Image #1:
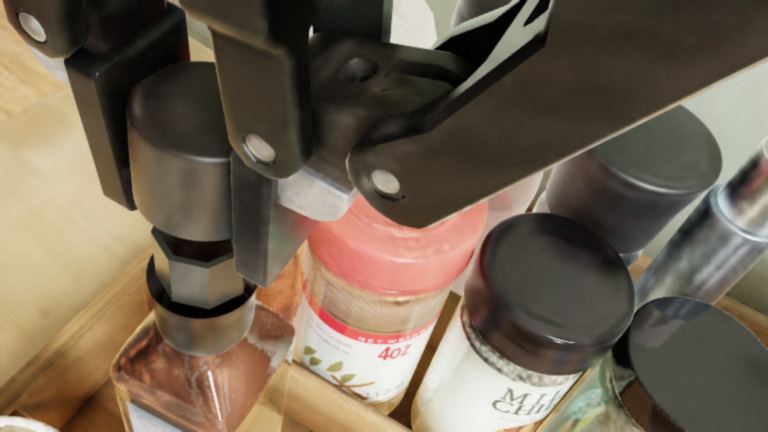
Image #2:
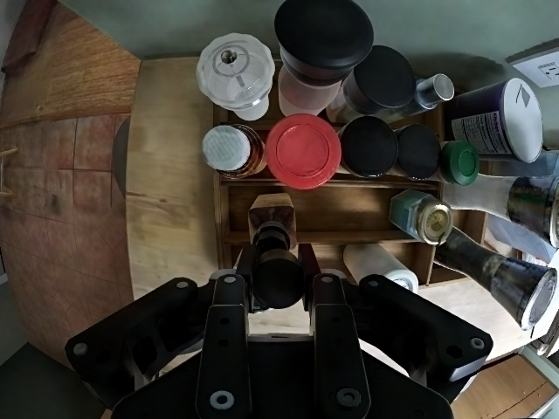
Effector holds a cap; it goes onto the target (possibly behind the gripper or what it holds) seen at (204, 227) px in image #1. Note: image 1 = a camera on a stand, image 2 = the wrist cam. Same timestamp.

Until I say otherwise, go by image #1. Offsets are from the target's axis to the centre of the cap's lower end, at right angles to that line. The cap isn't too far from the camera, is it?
No, it isn't.
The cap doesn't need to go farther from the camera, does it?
Yes, it does.
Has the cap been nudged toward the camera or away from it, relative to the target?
Toward it
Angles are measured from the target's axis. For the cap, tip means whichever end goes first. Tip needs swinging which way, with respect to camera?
Away from the camera.
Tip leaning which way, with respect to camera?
Toward the camera.
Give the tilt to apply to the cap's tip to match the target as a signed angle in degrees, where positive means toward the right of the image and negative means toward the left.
+4°
